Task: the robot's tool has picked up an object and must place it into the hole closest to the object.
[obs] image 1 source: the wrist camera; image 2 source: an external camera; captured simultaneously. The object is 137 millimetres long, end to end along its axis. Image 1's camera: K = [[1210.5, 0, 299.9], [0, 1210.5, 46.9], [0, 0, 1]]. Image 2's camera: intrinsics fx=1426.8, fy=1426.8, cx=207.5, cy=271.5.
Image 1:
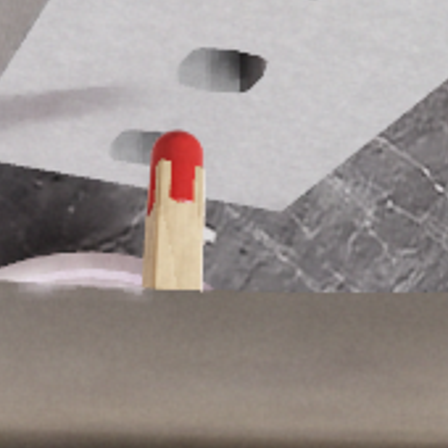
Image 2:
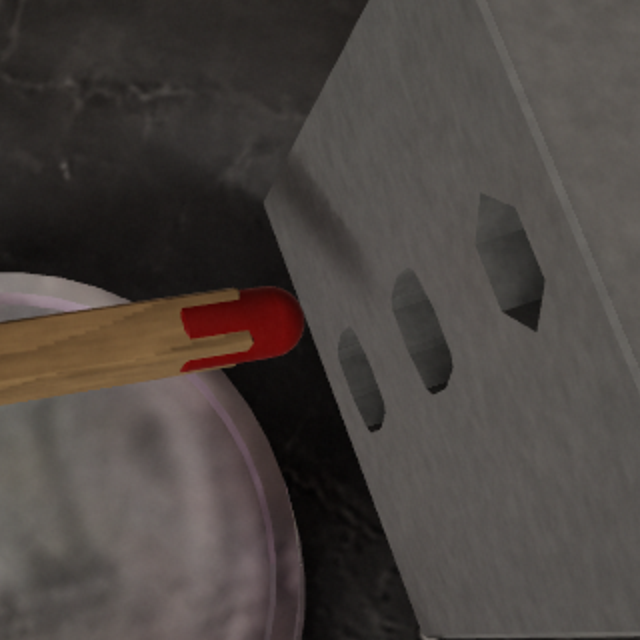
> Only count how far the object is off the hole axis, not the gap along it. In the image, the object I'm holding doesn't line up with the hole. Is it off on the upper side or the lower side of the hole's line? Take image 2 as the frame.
upper

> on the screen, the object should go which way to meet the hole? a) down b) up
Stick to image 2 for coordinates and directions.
a

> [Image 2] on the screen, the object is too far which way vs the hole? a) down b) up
b

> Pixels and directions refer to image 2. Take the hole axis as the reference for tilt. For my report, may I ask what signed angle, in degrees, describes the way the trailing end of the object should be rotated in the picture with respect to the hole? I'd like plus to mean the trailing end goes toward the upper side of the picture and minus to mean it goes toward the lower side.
-8°

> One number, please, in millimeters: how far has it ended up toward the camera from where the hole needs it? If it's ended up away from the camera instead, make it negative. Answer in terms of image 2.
-2.7 mm

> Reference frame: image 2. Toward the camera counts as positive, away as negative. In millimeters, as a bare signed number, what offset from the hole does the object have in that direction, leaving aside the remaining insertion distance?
-2.7

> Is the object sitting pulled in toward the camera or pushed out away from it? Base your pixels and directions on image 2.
Pushed out away from the camera, 2.7 mm.

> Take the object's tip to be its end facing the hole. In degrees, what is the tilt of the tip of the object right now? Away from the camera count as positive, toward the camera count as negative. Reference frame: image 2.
+12°
